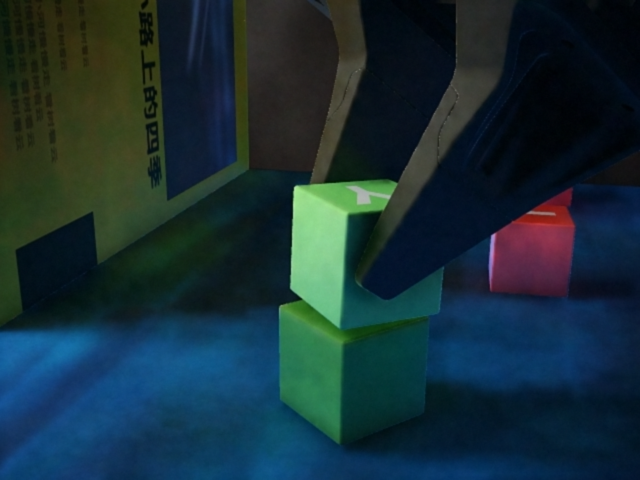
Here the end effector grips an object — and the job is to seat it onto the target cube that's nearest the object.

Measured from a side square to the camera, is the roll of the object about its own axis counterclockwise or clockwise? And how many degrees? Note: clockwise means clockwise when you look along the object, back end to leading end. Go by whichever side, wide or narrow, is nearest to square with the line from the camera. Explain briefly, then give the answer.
Across its leading end, its midline runs from (313,309) to (409,294)
Square to the camera, that would run from (307,297) to (418,305)
So it's rolled about 31° counterclockwise
Final answer: counterclockwise, 31°
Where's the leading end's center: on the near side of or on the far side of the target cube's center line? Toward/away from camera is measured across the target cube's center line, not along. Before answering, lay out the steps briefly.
Leading end at (362,301), target cube at (353,310)
Gap along the axis ≈ 3.4 mm
Pushed straight on, it lands at (362,313)
Its miss has a component of 3.1 px to the near side
Scale that way ≈ 1.44 px/mm
Offset = 3.1 / 1.44 = 2.2 mm
Final answer: near side
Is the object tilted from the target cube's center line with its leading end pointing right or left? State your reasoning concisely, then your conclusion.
Leading end at (362,301)
20 mm back along its center line: (367,230)
If it were straight, that would be at (364,230)
The difference has a component of 2.6 px right
At about 3.83 px/mm, that's 2.6 / 3.83 = 0.7 mm
Its back end leans asin(0.7 / 20) = 2° that way, so its leading end points left
Final answer: left
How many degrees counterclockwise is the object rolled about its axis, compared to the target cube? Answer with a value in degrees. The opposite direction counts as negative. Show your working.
Across its leading end, its midline runs from (313,309) to (409,294)
Matched to the target cube, that would run from (317,312) to (404,291)
So it's rolled about 9° clockwise
Final answer: -9
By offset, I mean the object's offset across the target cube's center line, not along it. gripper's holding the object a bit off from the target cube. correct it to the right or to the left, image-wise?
to the left
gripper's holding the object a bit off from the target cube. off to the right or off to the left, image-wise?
to the right
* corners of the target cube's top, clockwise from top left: (277,304), (362,282), (431,315), (342,343)
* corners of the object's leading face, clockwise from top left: (289,289), (381,277), (440,314), (340,331)
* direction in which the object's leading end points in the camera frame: [-0.04, 0.95, 0.30]
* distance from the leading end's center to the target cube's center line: 3.2 mm
